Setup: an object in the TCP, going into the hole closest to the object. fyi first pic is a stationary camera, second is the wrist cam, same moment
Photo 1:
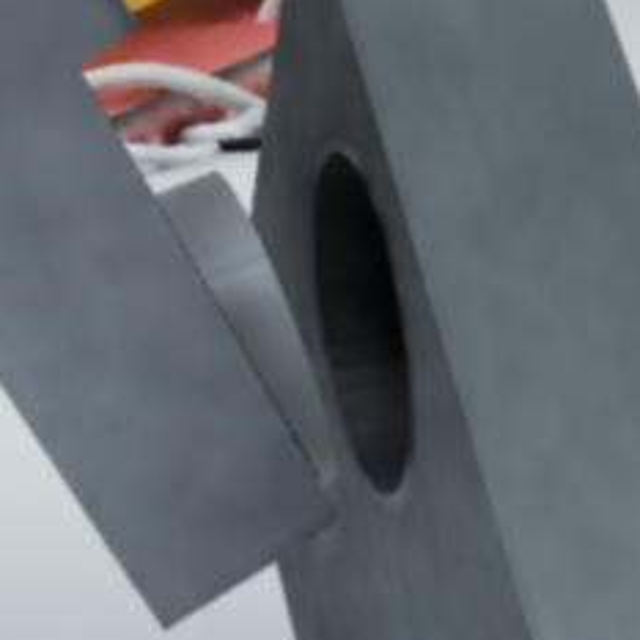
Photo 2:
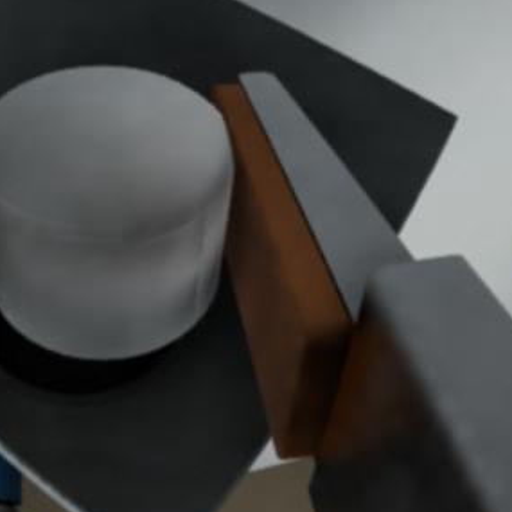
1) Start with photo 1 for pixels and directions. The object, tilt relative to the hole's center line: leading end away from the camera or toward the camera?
Toward
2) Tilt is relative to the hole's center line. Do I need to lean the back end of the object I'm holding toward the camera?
Yes.
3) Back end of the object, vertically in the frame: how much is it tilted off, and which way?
12°, down
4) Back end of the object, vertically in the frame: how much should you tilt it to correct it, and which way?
12°, up
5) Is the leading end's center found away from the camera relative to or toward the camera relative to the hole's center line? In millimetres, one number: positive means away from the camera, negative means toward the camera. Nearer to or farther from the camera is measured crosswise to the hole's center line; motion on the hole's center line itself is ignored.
3.1
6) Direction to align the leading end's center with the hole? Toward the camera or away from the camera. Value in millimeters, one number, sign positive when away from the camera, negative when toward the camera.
-3.1
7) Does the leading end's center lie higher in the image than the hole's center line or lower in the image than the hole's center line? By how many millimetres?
0.9 mm higher
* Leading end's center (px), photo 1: (273, 327)
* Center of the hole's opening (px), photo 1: (359, 325)
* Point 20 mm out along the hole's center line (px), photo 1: (107, 366)
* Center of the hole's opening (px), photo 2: (77, 288)
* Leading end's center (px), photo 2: (103, 262)
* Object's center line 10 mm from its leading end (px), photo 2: (101, 199)
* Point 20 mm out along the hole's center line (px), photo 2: (68, 197)
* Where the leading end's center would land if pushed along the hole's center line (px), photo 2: (104, 285)
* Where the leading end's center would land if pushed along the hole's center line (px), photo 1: (348, 315)
